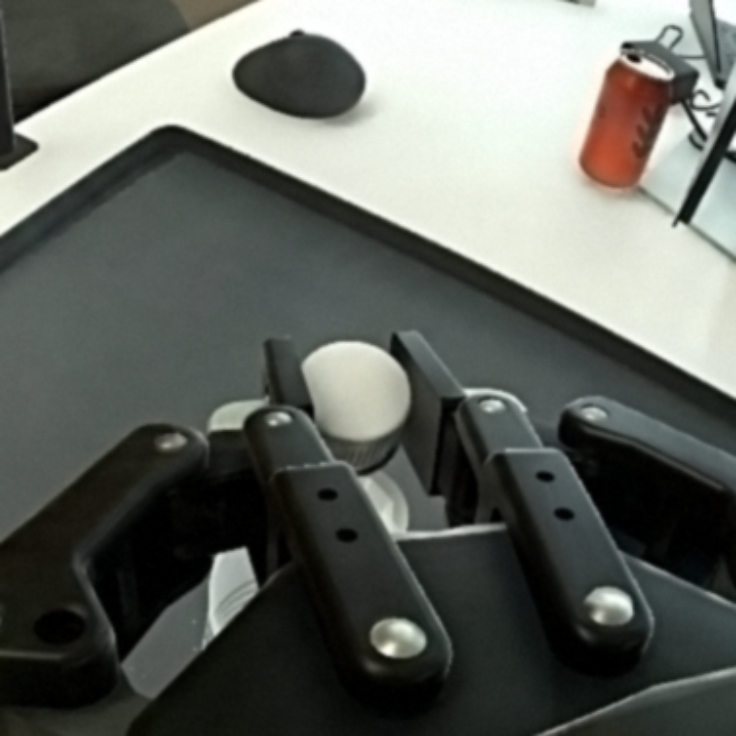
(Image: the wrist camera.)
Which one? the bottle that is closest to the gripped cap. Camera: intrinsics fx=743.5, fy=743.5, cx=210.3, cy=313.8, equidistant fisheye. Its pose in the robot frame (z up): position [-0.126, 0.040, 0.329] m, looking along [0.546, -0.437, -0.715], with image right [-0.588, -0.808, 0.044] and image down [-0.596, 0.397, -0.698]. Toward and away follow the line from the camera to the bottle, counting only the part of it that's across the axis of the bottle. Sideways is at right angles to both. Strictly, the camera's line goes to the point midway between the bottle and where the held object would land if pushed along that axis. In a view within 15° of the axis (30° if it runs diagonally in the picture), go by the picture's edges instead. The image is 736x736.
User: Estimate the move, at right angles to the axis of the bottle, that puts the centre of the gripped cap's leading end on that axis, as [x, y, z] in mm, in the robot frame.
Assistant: [-13.7, 6.5, 0.0]
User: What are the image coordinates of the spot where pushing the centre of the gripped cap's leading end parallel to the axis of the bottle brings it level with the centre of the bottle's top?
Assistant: [333, 457]
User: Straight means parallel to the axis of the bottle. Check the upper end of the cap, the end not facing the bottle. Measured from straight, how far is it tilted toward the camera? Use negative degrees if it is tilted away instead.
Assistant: 8°
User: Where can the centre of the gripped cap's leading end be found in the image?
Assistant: [343, 425]
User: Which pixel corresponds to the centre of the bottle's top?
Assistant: [351, 510]
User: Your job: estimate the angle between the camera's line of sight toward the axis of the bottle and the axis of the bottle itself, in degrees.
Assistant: 32 degrees
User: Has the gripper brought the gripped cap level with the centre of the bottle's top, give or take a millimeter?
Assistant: no
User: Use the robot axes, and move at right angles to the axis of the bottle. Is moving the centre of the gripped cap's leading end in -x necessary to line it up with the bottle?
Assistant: yes
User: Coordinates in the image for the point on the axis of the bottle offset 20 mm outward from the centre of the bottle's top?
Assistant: [369, 464]
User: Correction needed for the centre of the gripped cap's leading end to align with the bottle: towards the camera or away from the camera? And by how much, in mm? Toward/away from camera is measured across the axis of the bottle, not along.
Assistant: towards, 12.8 mm
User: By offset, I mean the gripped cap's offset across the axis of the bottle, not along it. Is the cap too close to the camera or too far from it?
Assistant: Too far
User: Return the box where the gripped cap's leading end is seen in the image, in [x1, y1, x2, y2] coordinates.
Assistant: [284, 375, 401, 479]
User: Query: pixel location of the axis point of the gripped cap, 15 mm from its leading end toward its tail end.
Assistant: [353, 391]
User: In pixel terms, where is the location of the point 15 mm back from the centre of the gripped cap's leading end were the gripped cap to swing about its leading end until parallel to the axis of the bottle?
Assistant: [356, 384]
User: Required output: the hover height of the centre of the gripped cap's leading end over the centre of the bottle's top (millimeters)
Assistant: 13.5 mm
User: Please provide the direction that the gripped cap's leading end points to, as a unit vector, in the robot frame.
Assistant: [0.07, -0.12, -0.99]
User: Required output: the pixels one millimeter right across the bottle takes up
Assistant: 4.2
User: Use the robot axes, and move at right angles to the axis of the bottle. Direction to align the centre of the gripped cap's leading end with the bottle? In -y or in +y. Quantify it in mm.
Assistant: +y, 6.5 mm
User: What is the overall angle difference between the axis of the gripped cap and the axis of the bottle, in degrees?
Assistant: 8 degrees
